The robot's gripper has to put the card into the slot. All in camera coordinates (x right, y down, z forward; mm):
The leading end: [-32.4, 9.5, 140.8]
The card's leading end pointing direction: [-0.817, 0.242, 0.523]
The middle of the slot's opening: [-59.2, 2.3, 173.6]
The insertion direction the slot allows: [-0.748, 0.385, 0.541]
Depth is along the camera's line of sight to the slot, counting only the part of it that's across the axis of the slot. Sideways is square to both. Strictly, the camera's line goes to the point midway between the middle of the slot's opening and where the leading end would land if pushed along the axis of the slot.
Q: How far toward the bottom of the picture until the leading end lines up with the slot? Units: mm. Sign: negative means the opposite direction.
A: -16
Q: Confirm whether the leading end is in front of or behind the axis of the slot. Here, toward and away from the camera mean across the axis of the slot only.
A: in front
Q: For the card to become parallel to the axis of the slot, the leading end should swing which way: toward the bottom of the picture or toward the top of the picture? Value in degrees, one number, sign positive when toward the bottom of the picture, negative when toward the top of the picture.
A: 9
